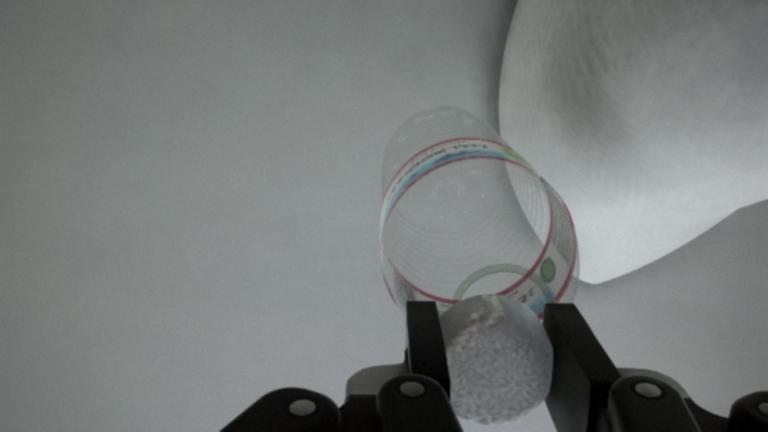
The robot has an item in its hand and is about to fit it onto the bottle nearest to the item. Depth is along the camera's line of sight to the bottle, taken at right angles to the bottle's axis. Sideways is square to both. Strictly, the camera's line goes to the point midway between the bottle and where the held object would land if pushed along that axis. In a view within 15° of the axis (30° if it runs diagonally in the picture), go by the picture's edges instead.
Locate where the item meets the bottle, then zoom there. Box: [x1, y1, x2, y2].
[360, 182, 610, 432]
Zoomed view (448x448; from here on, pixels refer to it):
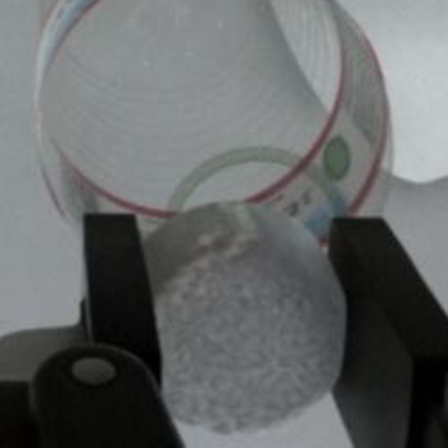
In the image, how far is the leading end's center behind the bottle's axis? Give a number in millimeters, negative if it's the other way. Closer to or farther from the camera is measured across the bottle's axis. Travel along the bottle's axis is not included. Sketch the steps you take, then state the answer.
Leading end at (227,299), bottle at (267,267)
Gap along the axis ≈ 10.3 mm
Pushed straight on, it lands at (216,265)
Its miss has a component of 18.8 px toward the viewer
Scale that way ≈ 6.51 px/mm
Offset = 18.8 / 6.51 = 2.9 mm
=> -2.9
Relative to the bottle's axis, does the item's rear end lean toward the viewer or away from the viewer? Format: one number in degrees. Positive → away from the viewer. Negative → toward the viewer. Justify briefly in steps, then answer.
If it were straight, the item would be seen about 28° from end-on
It's seen about 28° from end-on
Its rear end leans 28 - 28 = 0°
=> 0
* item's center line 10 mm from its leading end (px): (239,336)
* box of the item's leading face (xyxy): [120, 199, 334, 395]
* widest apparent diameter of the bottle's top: 162 px
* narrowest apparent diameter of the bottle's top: 144 px
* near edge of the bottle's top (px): (242,197)
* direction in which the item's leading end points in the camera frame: [-0.01, -0.27, 0.96]
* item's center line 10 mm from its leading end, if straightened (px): (238,337)
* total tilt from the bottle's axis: 1 degree
